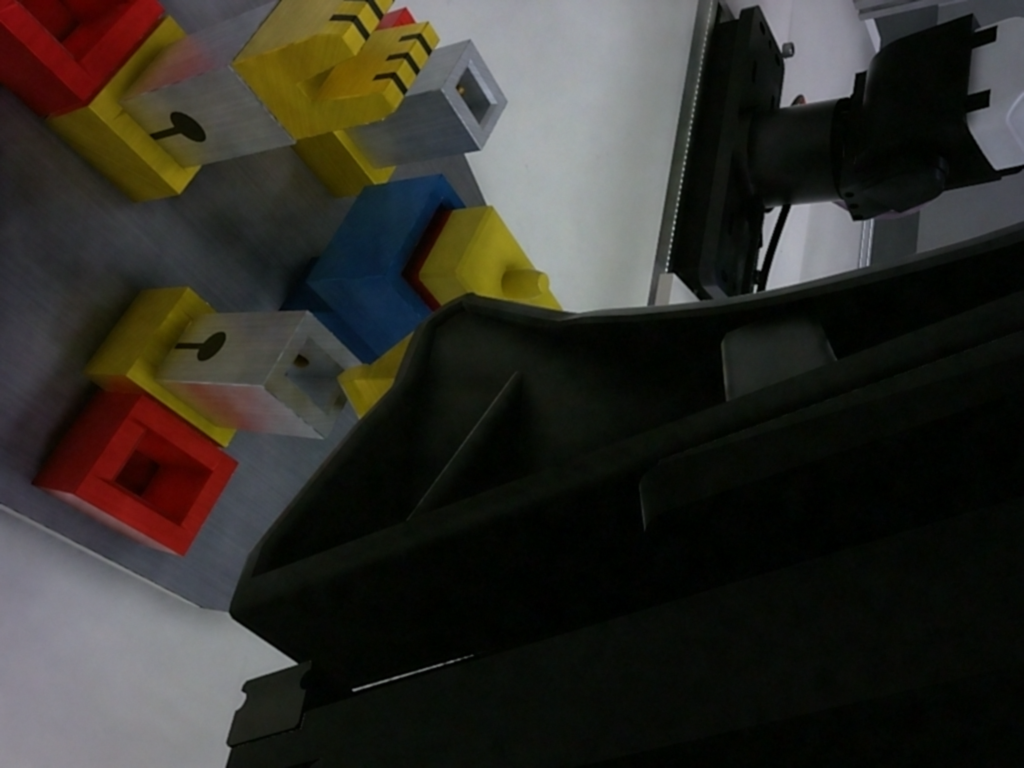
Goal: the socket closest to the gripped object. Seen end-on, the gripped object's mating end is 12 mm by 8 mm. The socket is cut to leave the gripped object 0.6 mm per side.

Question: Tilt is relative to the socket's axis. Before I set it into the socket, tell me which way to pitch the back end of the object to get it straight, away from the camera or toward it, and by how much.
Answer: Away from the camera by 7°
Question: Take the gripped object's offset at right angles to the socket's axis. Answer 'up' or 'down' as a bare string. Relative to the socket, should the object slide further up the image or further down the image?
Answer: up
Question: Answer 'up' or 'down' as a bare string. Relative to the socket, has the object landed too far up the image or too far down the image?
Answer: down
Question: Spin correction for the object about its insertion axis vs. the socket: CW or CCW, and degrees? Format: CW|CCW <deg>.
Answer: CCW 21
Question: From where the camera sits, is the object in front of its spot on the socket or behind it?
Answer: behind
